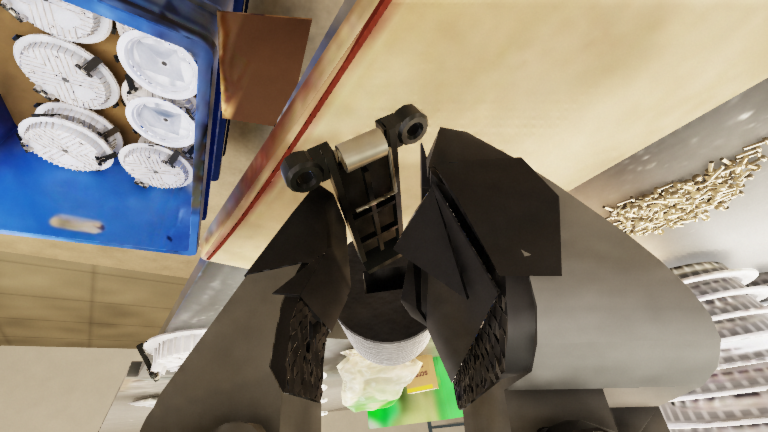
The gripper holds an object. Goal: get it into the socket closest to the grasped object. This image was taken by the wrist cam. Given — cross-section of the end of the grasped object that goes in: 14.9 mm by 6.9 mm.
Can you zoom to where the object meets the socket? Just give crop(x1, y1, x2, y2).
crop(310, 120, 510, 320)
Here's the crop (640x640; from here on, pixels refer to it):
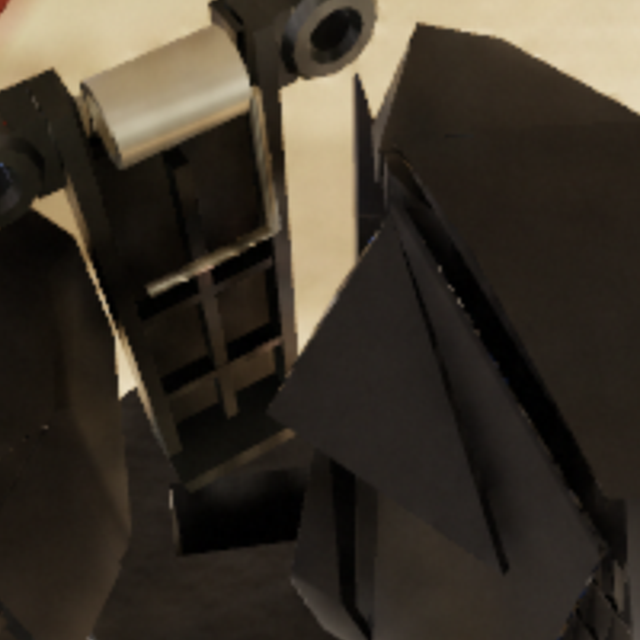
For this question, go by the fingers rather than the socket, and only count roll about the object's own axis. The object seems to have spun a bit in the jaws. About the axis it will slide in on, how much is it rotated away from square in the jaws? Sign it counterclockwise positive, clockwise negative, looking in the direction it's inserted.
27°
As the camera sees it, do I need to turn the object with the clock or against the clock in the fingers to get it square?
with
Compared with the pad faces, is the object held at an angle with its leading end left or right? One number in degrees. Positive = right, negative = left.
-1
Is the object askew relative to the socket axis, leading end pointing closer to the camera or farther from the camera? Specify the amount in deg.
farther, 1 degree
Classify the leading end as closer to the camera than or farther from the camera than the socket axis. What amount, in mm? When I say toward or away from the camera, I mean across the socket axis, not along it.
farther, 3.4 mm
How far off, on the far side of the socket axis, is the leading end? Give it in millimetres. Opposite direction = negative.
3.4
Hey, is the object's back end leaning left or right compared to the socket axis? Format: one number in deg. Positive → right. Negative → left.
-4
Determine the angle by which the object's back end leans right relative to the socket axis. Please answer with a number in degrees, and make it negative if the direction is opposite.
-4
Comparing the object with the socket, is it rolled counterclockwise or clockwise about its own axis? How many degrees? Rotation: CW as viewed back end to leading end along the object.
counterclockwise, 21 degrees
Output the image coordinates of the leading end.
(236, 432)
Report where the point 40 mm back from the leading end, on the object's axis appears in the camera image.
(180, 160)
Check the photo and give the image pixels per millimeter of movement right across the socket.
9.1
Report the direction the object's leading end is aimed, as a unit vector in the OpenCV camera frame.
[0.09, 0.56, 0.82]
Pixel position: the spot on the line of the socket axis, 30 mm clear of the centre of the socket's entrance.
(240, 365)
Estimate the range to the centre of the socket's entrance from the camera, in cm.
10.4 cm
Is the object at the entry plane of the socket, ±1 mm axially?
no
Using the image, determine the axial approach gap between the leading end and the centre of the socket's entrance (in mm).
11.8 mm
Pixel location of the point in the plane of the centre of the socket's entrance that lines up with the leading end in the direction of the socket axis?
(239, 481)
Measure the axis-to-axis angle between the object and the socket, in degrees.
4 degrees
